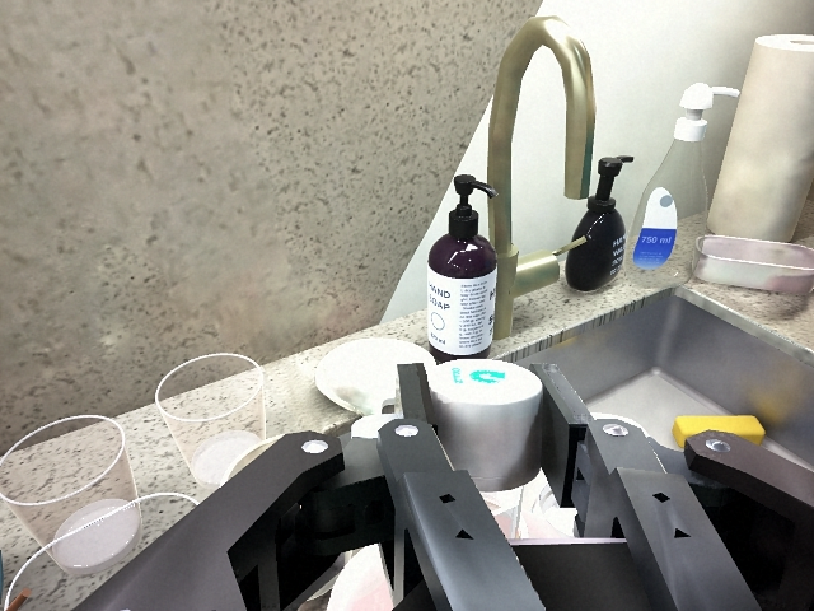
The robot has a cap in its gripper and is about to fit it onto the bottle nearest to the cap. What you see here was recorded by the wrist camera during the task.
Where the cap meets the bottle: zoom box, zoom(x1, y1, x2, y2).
zoom(370, 290, 630, 550)
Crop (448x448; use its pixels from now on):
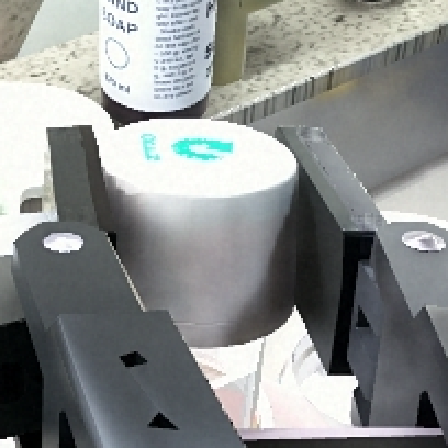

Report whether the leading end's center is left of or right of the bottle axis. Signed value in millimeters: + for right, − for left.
0.4

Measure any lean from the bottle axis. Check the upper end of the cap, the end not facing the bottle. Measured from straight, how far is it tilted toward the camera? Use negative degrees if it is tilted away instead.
-17°

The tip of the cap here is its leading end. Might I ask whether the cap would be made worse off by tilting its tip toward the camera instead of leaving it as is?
Yes
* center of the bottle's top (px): [183, 325]
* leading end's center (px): [187, 290]
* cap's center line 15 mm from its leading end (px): [193, 202]
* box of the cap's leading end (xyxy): [82, 241, 294, 350]
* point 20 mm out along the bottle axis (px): [188, 234]
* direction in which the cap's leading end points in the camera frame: [-0.03, 0.96, 0.27]
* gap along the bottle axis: 8.5 mm
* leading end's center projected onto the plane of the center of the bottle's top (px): [185, 328]
